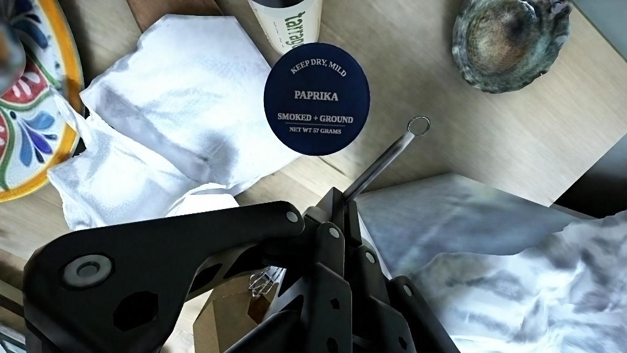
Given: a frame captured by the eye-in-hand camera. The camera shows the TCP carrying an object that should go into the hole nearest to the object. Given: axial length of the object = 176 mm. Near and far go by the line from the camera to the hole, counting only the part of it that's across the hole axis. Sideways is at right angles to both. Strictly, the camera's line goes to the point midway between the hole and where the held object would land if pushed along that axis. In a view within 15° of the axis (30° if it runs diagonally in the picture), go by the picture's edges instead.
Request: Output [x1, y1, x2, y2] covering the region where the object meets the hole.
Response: [210, 230, 310, 330]
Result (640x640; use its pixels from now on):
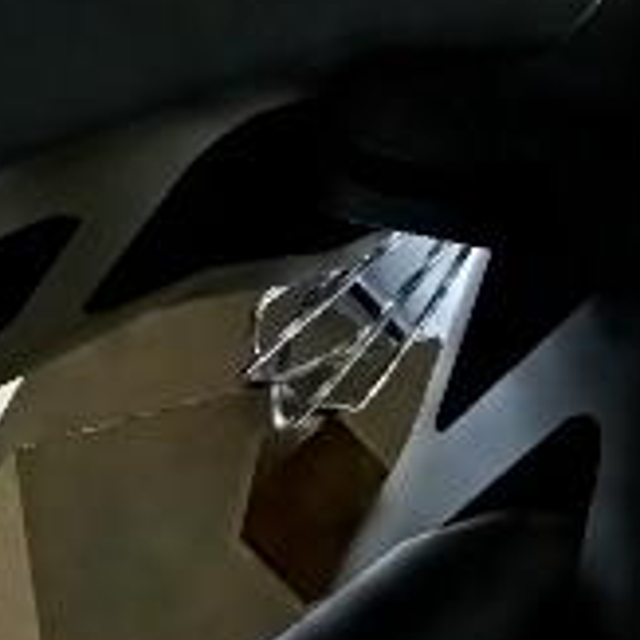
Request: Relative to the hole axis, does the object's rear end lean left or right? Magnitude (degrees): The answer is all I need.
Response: 2 deg right
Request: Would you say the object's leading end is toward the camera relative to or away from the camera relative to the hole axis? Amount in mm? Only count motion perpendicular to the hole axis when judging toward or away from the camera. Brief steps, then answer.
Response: Leading end at [274, 388], hole at [321, 504]
Gap along the axis ≈ 4.7 mm
Pushed straight in, it lands at [258, 405]
Its miss has a component of 11.0 px away from the camera
Scale that way ≈ 7.66 px/mm
Offset = 11.0 / 7.66 = 1.4 mm
Answer: 1.4 mm away
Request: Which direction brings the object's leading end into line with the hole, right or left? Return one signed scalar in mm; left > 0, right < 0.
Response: -14.5
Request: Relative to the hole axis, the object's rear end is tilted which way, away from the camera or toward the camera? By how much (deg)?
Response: 1 deg toward
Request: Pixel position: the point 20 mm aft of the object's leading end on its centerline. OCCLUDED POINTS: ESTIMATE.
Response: [347, 317]
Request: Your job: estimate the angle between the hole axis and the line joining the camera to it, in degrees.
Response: 33
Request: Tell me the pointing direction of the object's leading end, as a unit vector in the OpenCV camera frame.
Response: [-0.58, 0.69, 0.44]
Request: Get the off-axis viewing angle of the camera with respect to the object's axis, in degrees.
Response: 33
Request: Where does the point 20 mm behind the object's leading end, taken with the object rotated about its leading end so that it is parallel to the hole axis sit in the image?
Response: [345, 311]
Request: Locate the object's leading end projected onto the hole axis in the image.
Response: [338, 488]
